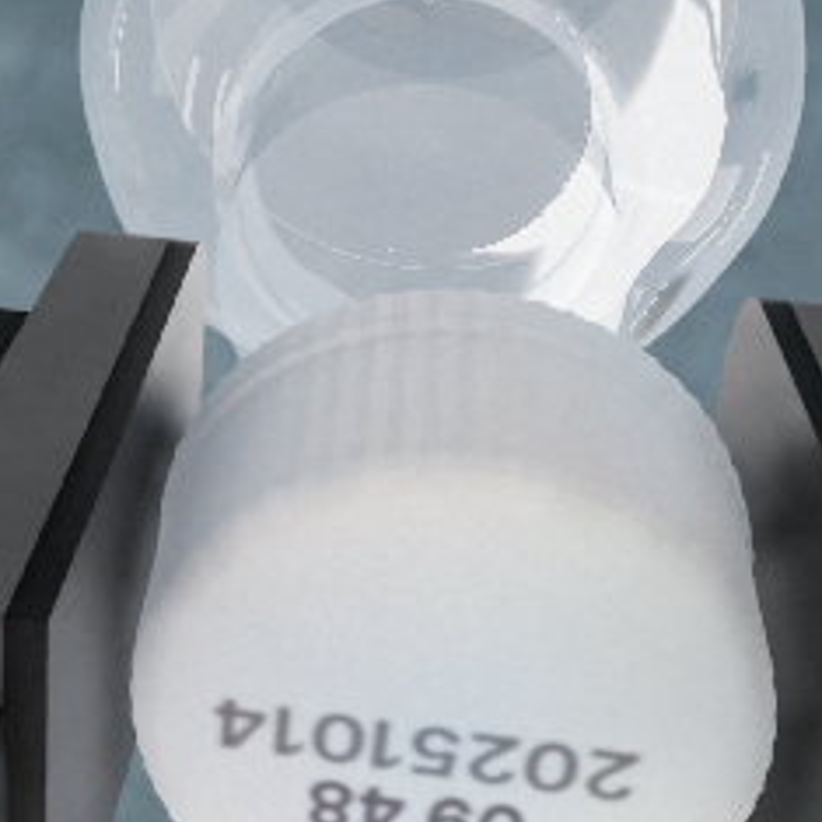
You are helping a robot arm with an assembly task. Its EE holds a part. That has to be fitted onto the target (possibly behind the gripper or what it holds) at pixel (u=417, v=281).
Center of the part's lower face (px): (447, 545)
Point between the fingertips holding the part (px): (451, 476)
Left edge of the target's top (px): (213, 271)
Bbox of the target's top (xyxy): [215, 86, 625, 457]
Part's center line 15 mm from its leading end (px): (444, 742)
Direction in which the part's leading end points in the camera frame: [0.12, -0.44, 0.89]
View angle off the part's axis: 35.1 degrees
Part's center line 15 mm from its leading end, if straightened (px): (443, 734)
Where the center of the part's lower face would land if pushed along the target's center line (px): (451, 390)
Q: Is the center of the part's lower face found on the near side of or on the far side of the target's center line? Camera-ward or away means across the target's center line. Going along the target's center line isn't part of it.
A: Far side
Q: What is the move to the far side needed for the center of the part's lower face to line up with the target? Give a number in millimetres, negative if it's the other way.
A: -7.4
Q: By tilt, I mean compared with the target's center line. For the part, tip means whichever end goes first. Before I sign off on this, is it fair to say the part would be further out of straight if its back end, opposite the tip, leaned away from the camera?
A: Yes
